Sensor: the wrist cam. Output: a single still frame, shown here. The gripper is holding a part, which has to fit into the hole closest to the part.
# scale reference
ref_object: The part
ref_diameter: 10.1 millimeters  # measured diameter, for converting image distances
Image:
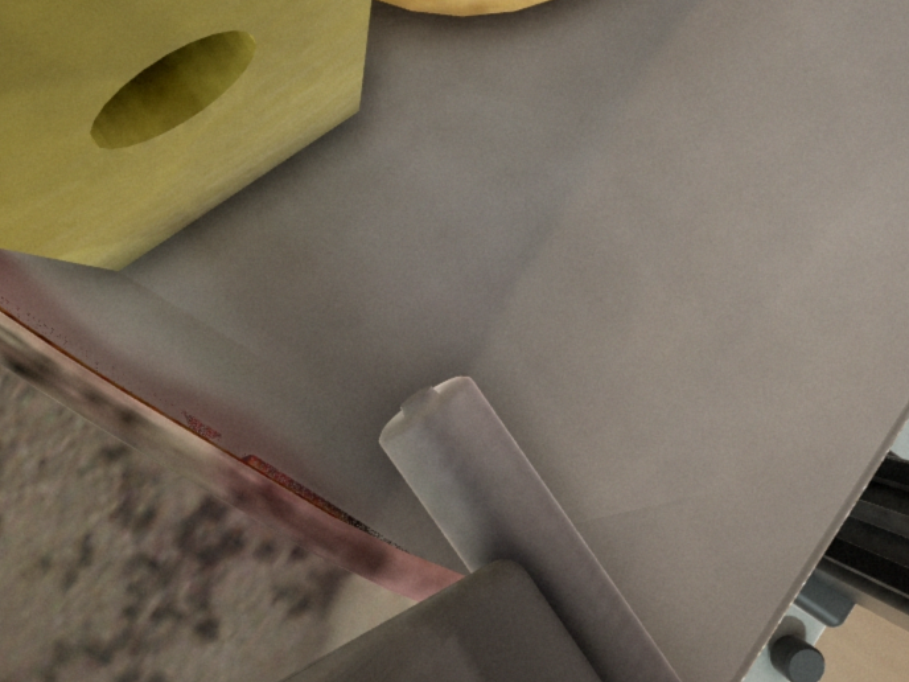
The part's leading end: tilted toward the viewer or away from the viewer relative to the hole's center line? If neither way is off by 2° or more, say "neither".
neither
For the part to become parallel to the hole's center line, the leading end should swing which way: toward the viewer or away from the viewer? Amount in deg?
Away, 1°
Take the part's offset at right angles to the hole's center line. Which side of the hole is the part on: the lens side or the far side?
the far side
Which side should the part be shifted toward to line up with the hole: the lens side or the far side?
the lens side
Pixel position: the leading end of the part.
(415, 396)
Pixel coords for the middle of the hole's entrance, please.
(176, 92)
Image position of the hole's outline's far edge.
(193, 116)
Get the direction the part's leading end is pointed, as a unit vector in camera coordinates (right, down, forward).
[-0.57, -0.82, -0.07]
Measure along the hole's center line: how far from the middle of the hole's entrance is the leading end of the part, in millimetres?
32 mm
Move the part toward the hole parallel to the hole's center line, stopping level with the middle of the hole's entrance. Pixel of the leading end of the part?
(212, 100)
